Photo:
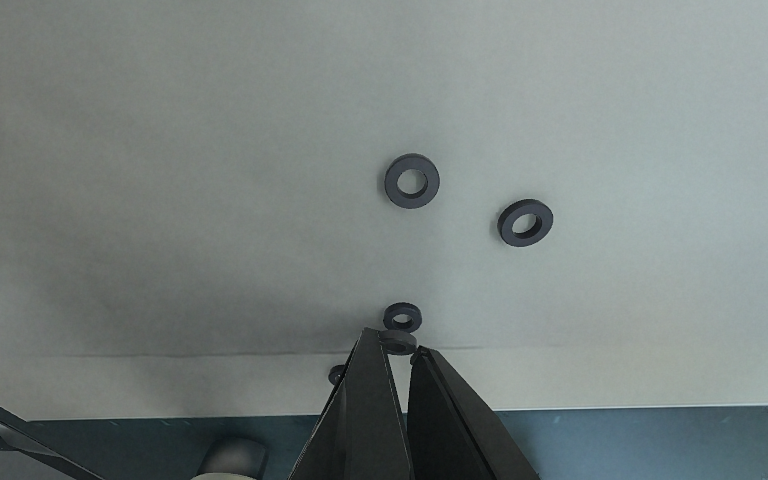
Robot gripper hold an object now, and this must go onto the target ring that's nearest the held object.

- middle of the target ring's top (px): (402, 322)
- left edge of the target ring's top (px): (383, 322)

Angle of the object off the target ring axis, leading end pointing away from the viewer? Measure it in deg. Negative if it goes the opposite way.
-15

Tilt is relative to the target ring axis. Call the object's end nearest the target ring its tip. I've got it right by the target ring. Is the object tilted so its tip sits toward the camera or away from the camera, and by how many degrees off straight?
Tip toward the camera, 15°

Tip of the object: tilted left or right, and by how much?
Right by 6°
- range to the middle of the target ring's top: 6.6 cm
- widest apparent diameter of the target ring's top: 39 px
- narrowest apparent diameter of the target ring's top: 27 px
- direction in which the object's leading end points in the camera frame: [0.12, -0.73, 0.67]
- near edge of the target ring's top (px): (402, 308)
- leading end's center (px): (396, 338)

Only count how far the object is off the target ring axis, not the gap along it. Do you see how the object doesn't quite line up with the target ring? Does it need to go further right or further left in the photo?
It needs to go further right.

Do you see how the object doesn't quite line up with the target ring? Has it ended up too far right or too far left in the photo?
It's ended up too far left.
